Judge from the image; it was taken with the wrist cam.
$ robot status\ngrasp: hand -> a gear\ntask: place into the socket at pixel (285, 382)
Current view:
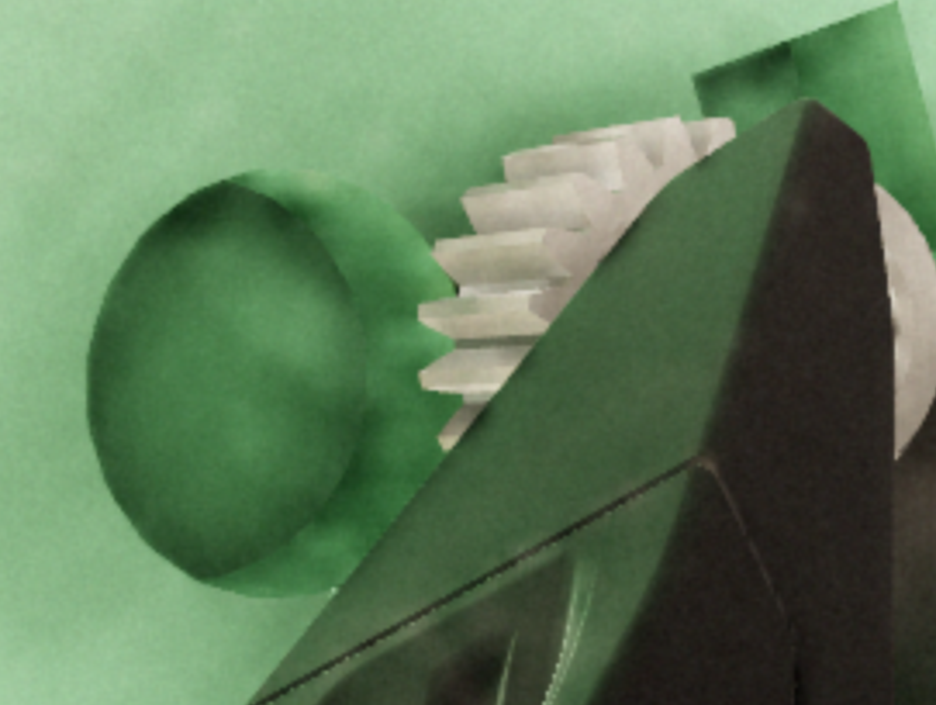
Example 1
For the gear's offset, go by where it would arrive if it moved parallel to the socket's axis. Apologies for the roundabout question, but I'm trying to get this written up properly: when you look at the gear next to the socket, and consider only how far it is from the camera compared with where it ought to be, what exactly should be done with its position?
Move it closer to the camera
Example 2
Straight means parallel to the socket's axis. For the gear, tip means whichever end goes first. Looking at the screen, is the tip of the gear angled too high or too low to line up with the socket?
Too low
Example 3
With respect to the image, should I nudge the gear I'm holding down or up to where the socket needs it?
down
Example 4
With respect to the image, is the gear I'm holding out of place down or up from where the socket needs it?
up
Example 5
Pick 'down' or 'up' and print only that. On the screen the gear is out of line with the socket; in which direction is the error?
up
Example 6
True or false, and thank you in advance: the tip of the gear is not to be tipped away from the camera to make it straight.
False
